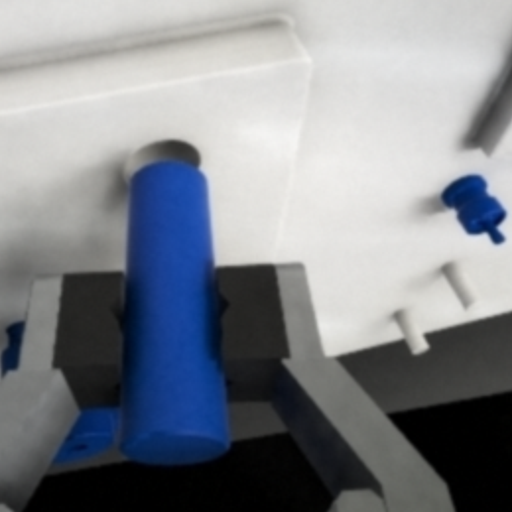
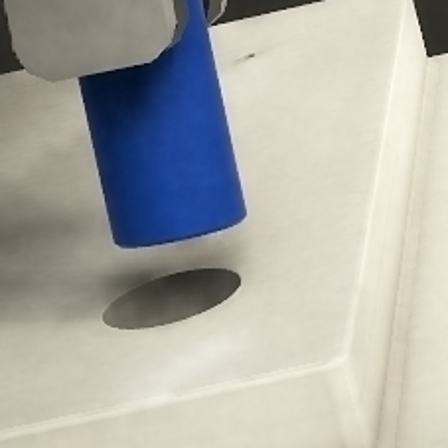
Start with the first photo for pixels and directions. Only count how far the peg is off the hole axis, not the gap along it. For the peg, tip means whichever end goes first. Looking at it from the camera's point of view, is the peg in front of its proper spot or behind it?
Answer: front
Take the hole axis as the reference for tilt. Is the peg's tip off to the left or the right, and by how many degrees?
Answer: The right, 11°
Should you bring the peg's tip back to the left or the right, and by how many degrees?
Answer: The left, 11°
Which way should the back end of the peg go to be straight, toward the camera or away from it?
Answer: Away from the camera, by 3°.
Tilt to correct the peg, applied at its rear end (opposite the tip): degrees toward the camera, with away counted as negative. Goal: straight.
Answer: -3°
